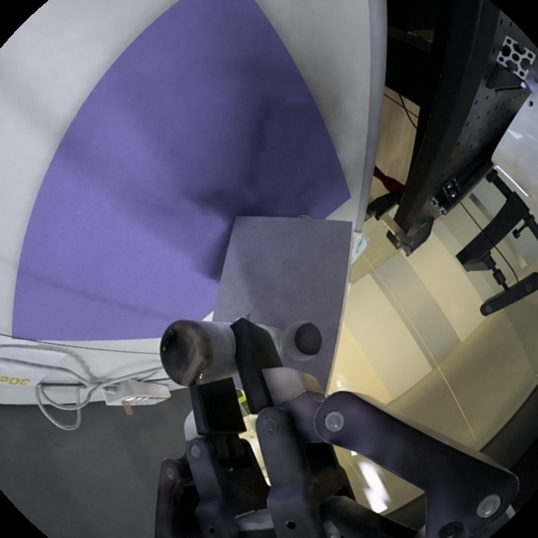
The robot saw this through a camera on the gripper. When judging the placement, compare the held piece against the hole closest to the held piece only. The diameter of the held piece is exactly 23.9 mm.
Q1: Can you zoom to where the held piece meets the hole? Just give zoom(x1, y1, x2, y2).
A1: zoom(120, 240, 350, 470)
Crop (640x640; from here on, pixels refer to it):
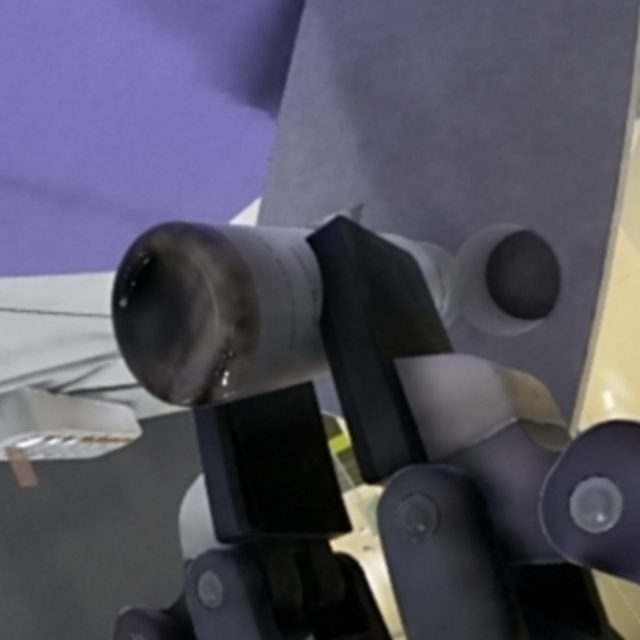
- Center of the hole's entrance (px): [504, 279]
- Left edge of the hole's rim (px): [449, 280]
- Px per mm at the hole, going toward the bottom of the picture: 4.2
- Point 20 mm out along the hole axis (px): [485, 283]
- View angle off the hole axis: 12 deg
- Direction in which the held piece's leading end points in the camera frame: [0.41, 0.23, 0.88]
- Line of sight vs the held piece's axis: 24 deg
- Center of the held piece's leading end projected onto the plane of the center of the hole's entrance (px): [442, 286]
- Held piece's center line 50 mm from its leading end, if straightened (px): [316, 301]
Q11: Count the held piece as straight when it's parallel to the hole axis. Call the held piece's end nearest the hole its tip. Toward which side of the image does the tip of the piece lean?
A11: Right
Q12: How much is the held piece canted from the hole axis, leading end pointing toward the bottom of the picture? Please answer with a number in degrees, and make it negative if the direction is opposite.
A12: -1
